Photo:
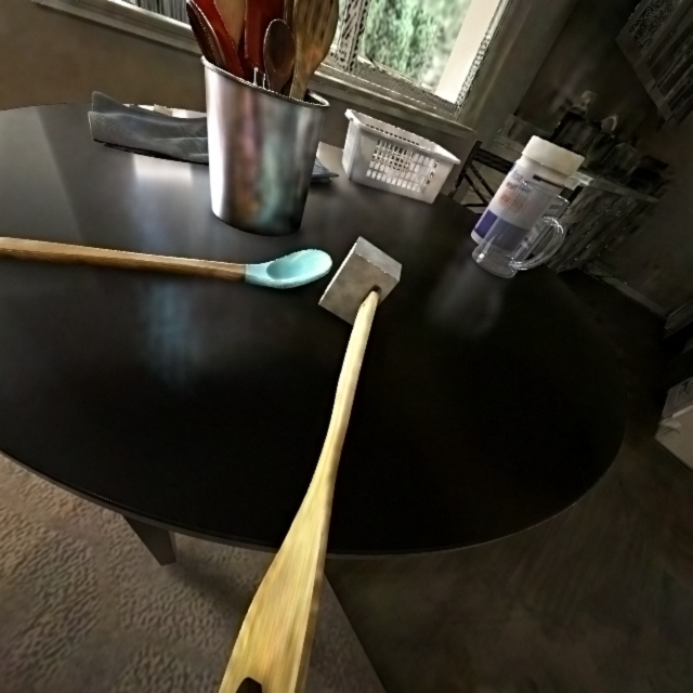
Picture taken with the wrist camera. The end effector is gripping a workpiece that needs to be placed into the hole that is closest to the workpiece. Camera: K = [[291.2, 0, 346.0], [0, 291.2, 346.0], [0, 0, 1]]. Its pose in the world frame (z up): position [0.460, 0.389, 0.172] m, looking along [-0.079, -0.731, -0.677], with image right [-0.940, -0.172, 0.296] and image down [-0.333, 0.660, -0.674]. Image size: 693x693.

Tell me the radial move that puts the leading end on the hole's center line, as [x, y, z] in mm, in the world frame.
[0.4, 0.0, 5.3]

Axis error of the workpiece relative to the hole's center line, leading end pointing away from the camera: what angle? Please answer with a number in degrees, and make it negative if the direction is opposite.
0

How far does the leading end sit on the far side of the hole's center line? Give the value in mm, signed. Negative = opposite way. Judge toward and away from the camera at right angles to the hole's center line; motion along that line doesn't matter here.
5

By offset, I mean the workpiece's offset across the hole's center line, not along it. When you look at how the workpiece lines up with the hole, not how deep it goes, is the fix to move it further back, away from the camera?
No

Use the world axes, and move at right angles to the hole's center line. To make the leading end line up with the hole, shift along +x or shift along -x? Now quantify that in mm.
0 mm

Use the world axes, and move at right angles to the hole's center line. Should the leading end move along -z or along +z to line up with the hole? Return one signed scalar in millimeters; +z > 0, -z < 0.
5

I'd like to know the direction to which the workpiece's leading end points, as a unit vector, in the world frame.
[-0.03, -1.00, 0.01]

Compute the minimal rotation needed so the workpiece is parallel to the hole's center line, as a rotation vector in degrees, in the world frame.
[0, 0, -1]

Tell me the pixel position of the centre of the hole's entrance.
[371, 296]

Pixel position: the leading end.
[369, 300]

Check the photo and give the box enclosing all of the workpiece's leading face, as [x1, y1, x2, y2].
[360, 290, 378, 310]

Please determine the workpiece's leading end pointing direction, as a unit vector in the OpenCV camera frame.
[0.20, -0.65, 0.73]

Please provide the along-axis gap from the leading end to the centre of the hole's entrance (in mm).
2 mm

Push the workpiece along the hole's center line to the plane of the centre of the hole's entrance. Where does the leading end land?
[369, 300]

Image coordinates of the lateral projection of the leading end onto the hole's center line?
[371, 296]

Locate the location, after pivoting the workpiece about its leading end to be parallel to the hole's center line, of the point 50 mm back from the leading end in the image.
[361, 330]
